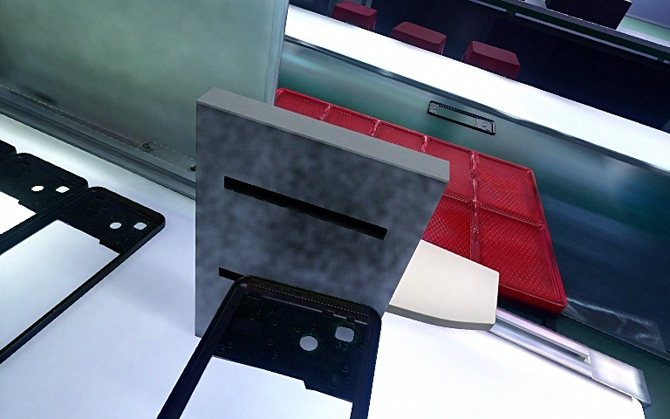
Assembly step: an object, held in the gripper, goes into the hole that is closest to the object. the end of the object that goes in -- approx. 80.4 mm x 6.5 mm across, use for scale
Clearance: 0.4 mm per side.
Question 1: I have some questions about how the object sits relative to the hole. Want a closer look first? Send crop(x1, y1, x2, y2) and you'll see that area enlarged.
crop(170, 39, 550, 419)
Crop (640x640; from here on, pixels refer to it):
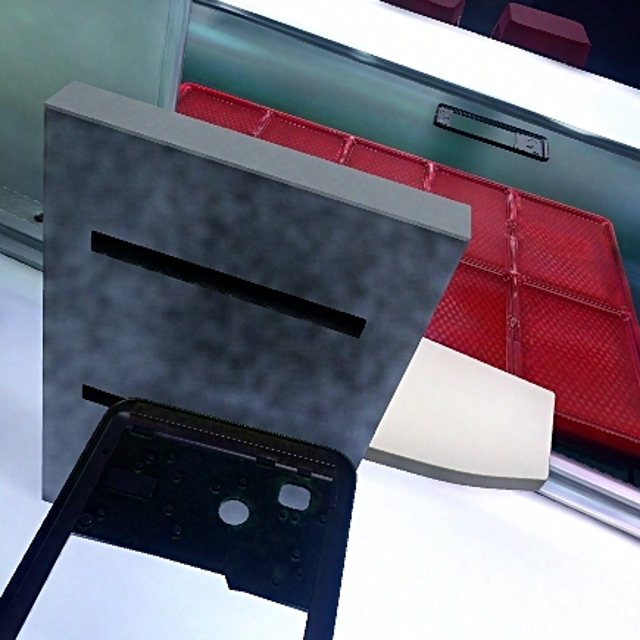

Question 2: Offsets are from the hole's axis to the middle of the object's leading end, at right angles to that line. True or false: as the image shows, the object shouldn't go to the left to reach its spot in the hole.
False

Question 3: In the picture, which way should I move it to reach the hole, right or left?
left

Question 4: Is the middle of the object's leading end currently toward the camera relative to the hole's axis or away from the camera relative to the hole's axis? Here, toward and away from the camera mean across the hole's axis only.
toward

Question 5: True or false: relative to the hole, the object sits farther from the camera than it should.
False

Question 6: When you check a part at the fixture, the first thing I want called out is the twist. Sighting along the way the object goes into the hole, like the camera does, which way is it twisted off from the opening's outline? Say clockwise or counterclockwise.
counterclockwise

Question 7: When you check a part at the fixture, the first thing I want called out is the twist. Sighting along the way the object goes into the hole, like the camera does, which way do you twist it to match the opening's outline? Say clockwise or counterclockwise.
clockwise
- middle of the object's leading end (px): (236, 428)
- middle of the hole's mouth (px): (193, 428)
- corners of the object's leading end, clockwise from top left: (130, 393), (346, 449), (342, 462), (130, 407)
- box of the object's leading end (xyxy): [130, 393, 346, 462]
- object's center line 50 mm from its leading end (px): (186, 571)
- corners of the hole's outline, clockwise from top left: (82, 383), (309, 460), (304, 473), (81, 398)
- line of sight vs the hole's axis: 52°
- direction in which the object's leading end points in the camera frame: [0.21, -0.58, 0.78]
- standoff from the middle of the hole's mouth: 7 mm
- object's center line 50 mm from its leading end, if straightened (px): (183, 570)
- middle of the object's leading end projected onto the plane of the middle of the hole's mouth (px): (241, 412)
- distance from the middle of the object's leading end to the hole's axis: 21 mm
